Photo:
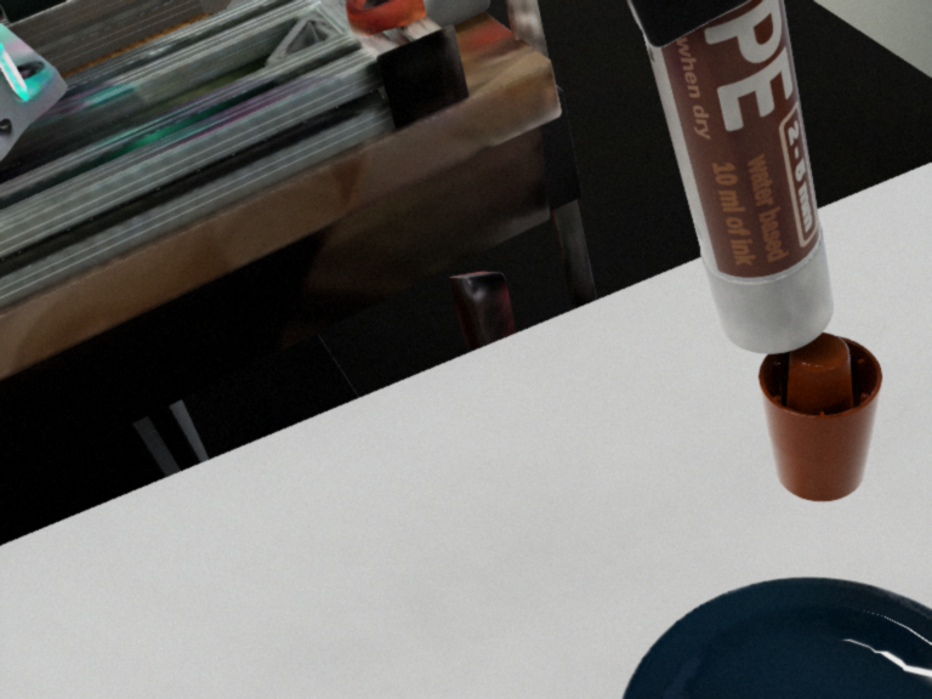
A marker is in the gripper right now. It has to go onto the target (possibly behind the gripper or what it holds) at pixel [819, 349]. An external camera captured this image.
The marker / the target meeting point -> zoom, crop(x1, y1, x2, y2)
crop(672, 170, 932, 430)
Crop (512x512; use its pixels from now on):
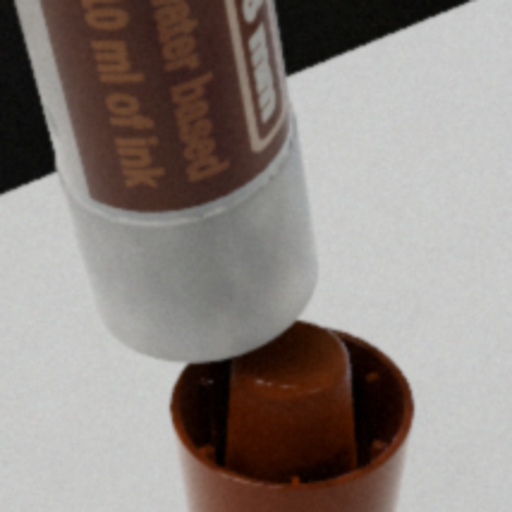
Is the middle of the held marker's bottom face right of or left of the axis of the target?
Left
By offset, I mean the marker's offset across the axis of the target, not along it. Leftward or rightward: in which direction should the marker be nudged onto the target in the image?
Rightward
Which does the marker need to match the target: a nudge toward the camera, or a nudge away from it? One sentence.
It needs a nudge toward the camera.
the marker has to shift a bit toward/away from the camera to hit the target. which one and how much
toward, 6.2 mm
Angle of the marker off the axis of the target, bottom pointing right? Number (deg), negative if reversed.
6
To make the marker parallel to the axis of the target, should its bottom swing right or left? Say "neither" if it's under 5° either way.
Left
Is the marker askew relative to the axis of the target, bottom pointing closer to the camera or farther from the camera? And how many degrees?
5° farther
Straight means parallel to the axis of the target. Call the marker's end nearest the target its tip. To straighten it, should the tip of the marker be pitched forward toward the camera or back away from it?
The tip should be pitched forward toward the camera.
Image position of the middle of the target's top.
(290, 353)
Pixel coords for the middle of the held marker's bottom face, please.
(203, 279)
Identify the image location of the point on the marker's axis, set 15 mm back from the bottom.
(175, 148)
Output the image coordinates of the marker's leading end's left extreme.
(91, 291)
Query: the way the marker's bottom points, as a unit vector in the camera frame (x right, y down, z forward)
[0.33, 0.64, 0.69]
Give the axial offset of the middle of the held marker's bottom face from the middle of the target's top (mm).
2.4
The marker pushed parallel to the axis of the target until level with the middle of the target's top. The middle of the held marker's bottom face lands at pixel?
(204, 301)
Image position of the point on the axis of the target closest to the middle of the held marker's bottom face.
(290, 331)
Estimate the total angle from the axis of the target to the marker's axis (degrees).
8
